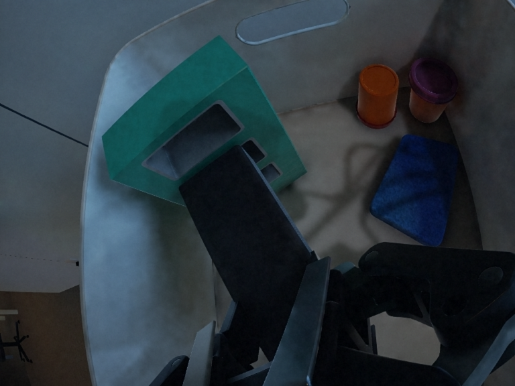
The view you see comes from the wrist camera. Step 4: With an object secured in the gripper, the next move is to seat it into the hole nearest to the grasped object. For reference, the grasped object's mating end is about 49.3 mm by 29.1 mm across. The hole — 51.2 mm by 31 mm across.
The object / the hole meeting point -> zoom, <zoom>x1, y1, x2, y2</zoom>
<zoom>70, 130, 320, 380</zoom>
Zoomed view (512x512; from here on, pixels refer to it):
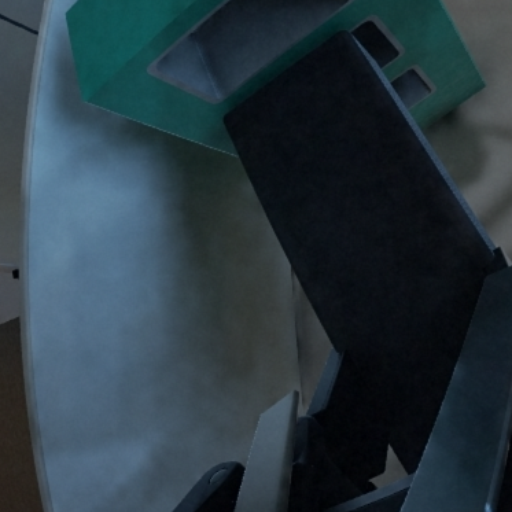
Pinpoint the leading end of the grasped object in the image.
[298, 85]
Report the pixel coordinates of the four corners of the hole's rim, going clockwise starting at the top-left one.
[244, 112], [370, 18], [401, 54], [290, 133]
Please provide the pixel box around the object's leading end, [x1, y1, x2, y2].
[218, 23, 373, 136]
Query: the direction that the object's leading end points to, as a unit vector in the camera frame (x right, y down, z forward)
[-0.49, -0.79, 0.38]
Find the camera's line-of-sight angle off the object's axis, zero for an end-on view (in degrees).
59
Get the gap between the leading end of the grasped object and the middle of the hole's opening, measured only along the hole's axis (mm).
0.6
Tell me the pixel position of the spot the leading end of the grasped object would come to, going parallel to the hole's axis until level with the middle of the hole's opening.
[298, 83]
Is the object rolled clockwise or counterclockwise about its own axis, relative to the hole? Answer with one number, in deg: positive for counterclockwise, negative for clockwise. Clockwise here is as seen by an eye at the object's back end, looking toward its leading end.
-2
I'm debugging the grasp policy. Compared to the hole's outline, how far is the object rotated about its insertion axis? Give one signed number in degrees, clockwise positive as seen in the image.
2°
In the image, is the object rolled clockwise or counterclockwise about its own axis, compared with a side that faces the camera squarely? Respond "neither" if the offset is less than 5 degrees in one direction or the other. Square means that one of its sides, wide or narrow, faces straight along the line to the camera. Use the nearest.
Counterclockwise
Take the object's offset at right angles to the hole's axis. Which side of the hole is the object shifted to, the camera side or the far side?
The camera side, 7.7 mm.
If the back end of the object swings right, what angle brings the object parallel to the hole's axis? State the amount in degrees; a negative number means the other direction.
-1
